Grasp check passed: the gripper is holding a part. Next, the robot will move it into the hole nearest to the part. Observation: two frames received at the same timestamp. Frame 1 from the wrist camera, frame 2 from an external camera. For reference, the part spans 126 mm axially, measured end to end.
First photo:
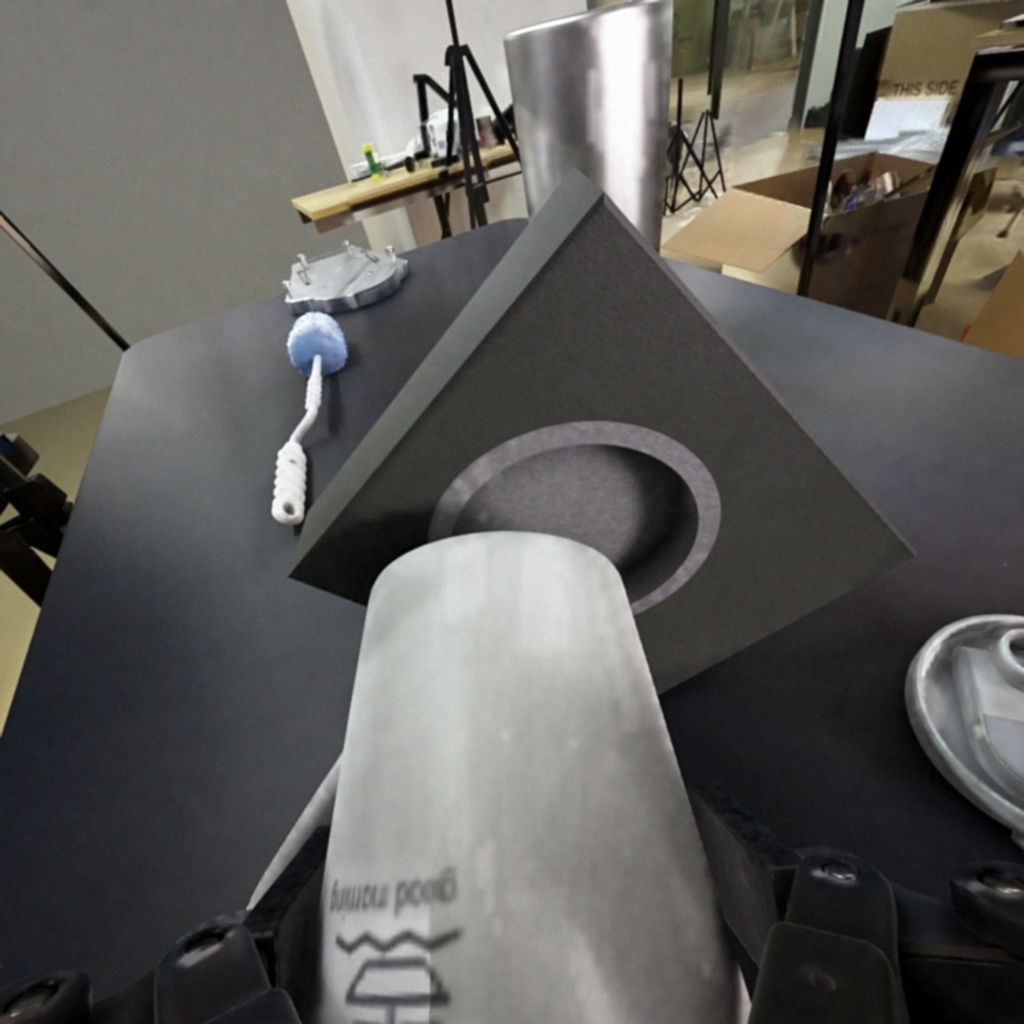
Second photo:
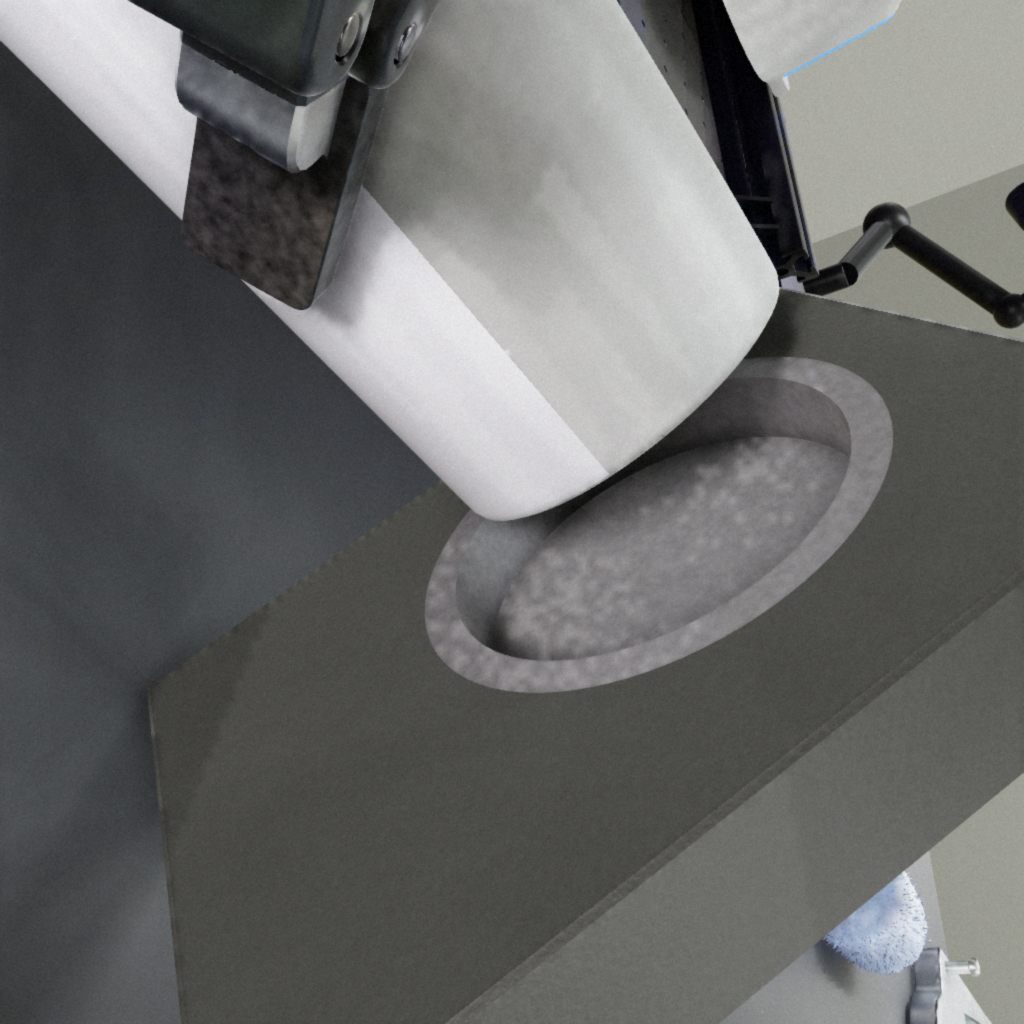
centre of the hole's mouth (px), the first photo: (575, 547)
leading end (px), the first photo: (498, 594)
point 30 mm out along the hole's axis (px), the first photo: (598, 633)
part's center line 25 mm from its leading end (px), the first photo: (505, 681)
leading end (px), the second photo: (620, 393)
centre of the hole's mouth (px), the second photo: (639, 504)
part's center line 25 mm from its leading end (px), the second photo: (539, 292)
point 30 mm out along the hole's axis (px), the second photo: (563, 366)
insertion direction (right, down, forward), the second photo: [0.47, 0.75, 0.47]
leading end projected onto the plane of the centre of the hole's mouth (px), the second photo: (640, 431)
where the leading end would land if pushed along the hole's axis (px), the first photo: (496, 570)
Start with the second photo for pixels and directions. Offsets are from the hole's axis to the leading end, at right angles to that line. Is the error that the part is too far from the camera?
Yes
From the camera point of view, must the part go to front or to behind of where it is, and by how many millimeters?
To front, 24.2 mm
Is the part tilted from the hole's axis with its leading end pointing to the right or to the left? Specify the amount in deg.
10° right
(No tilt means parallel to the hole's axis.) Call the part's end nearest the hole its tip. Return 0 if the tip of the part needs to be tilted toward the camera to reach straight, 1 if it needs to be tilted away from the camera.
1
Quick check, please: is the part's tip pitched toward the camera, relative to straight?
Yes
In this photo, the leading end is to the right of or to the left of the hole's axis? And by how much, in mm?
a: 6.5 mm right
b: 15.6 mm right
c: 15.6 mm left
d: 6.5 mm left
a
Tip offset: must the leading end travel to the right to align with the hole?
no
